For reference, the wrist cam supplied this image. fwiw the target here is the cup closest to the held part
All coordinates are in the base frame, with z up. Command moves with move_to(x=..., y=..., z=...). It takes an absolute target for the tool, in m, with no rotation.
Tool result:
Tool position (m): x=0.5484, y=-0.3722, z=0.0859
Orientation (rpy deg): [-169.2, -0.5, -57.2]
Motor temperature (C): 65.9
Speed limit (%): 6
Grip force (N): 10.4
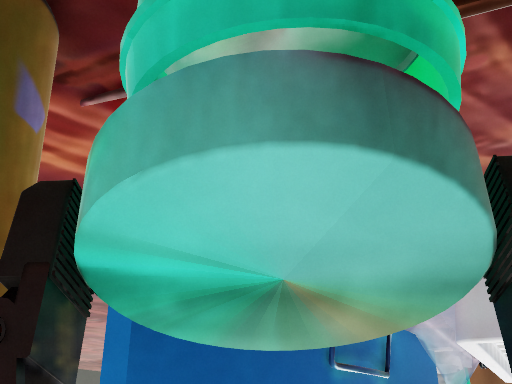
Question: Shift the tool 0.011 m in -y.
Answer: move_to(x=0.5484, y=-0.3832, z=0.0859)
